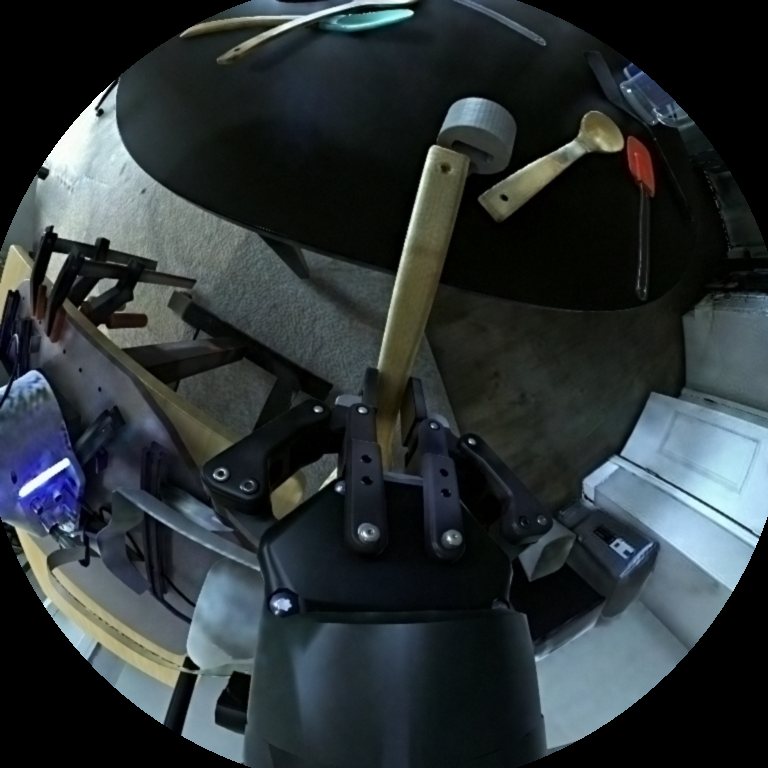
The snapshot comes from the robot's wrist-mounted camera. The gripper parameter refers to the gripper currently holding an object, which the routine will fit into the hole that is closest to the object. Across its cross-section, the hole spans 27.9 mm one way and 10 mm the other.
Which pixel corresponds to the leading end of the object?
(450, 151)
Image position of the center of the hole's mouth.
(472, 151)
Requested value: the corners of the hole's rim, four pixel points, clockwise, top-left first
(454, 138), (496, 156), (490, 164), (450, 147)
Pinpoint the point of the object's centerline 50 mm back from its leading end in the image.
(432, 216)
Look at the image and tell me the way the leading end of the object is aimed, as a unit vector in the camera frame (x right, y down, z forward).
[0.25, -0.94, -0.24]
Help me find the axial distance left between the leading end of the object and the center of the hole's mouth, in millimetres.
6.7 mm
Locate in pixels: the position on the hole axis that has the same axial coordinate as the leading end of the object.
(470, 158)
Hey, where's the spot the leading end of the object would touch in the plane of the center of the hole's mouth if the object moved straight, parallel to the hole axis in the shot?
(452, 145)
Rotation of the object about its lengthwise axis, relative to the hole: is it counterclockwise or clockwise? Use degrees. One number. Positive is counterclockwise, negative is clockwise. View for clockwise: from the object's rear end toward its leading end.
0
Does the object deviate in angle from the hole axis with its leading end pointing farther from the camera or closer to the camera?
closer
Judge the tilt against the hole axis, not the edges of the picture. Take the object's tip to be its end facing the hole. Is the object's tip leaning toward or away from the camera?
It's leaning toward the camera.
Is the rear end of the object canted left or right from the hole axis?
right
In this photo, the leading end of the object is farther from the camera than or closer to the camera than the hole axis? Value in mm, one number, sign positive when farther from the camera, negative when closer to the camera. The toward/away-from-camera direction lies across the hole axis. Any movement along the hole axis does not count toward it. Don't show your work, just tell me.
0.5
